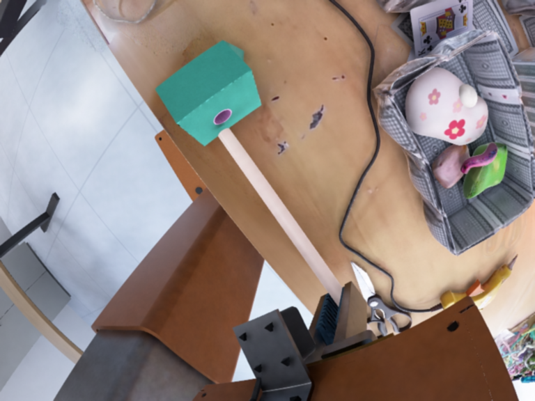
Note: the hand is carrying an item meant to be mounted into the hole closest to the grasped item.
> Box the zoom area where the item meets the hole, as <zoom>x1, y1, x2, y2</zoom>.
<zoom>180, 90, 280, 190</zoom>
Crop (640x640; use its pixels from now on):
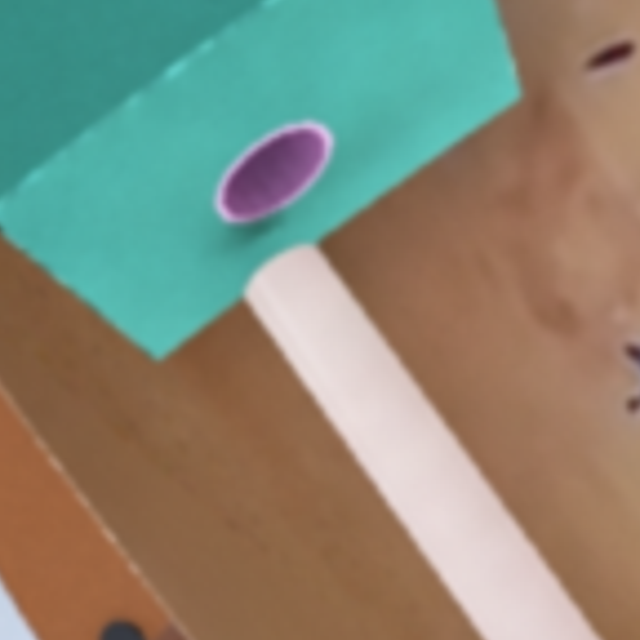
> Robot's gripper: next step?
Shift the item 6.6 mm to the right and 7.3 mm toward the viewer. Then push it straight in.
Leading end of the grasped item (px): (281,273)
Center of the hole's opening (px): (274,173)
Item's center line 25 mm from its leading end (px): (391,426)
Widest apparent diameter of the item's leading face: 87 px
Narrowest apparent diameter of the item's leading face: 38 px
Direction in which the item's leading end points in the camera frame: [-0.57, -0.81, 0.14]
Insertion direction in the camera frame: [-0.58, -0.80, 0.12]
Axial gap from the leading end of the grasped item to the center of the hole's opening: 8.1 mm
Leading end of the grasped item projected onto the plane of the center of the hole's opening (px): (248,227)
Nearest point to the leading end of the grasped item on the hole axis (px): (310,220)
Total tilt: 1 deg
